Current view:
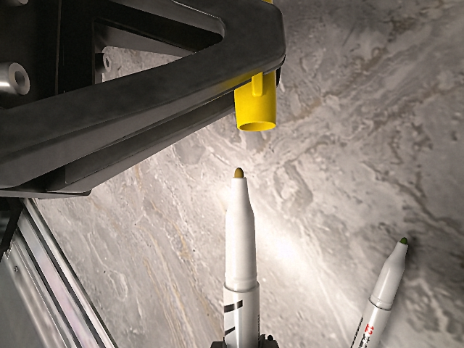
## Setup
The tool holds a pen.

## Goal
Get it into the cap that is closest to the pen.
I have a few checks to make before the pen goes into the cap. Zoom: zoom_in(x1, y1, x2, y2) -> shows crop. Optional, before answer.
zoom_in(120, 70, 330, 280)
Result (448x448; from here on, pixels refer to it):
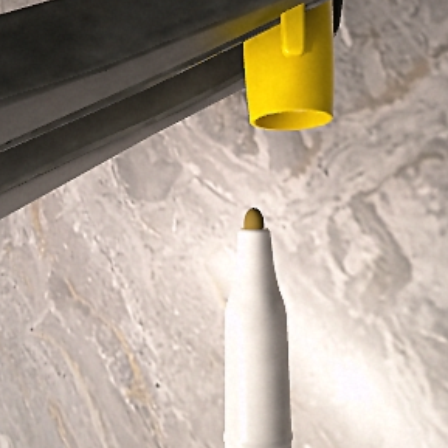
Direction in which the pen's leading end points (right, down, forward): [-0.02, -1.00, -0.10]
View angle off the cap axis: 76°
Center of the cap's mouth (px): (291, 121)

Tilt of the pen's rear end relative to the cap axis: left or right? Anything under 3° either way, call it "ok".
ok
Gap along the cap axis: 11.6 mm
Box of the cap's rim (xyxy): [255, 111, 328, 129]

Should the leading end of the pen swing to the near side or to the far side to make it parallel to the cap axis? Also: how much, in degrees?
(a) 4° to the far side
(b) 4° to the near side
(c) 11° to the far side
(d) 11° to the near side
c
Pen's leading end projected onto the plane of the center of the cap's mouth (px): (250, 116)
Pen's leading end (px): (253, 207)

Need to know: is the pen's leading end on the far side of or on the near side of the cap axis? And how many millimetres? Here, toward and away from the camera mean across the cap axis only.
Near side, 3.1 mm

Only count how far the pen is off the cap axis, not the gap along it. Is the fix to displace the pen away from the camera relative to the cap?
Yes
